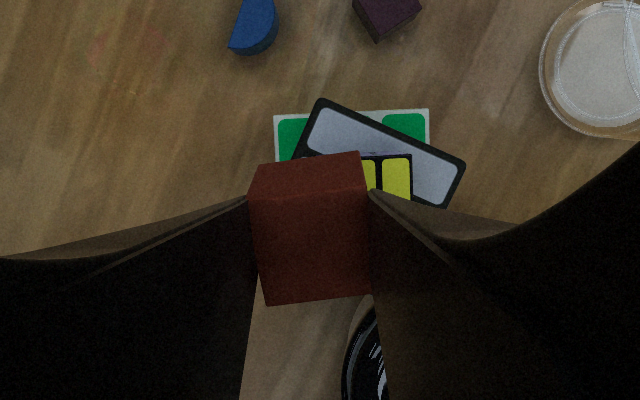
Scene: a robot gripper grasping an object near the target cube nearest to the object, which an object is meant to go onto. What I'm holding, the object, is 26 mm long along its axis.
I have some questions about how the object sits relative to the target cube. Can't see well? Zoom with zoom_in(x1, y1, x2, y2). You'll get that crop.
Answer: zoom_in(180, 30, 470, 320)
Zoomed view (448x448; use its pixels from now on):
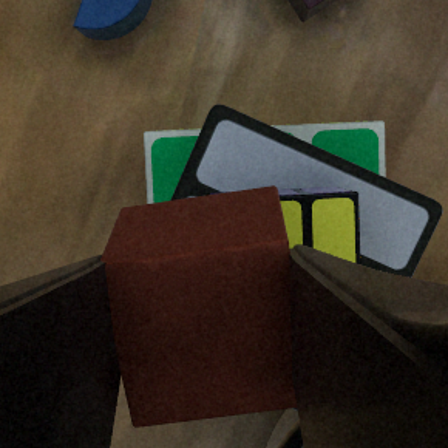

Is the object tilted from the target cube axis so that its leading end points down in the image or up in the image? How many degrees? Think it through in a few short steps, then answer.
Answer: Leading end at x=210, y=268
20 mm back along its center line: x=207, y=321
If it were straight, that would be at x=205, y=287
The difference has a component of 34.6 px down in the image
At about 6.92 px/mm, that's 34.6 / 6.92 = 5.0 mm
Its back end leans asin(5.0 / 20) = 14° that way, so its leading end points up in the image
=> 14 degrees up

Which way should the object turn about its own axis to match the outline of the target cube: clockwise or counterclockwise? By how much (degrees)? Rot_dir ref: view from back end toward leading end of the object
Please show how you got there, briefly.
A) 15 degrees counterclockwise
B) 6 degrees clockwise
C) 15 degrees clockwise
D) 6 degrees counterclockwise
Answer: Across its leading end, its midline runs from x=134, y=278 to x=286, y=257
Matched to the target cube, that would run from x=133, y=272 to x=287, y=264
So it's rolled about 6° counterclockwise
=> B

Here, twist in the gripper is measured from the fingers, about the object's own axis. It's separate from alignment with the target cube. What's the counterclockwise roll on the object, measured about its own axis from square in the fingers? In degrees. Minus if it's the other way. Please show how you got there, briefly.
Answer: Across its leading end, its midline runs from x=134, y=278 to x=286, y=257
Square in the fingers, that would run from x=133, y=272 to x=287, y=264
So it's rolled about 6° counterclockwise
=> +6

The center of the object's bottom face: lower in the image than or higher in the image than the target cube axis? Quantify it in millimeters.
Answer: 2.7 mm higher

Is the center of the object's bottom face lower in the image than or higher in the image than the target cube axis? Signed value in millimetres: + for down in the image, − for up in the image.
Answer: -2.7
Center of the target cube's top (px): x=283, y=274
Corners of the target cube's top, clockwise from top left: x=200, y=199, x=359, y=191, x=364, y=347, x=208, y=354
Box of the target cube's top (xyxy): [200, 191, 364, 354]
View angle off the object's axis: 22 degrees
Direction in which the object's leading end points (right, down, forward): [0.01, -0.37, 0.93]
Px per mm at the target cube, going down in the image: 5.4

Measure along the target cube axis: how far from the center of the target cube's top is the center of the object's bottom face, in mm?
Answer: Can't tell exactly when looking along the axis: roughly 5 to 20 mm. A look from the side would help.
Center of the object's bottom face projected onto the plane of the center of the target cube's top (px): x=212, y=258
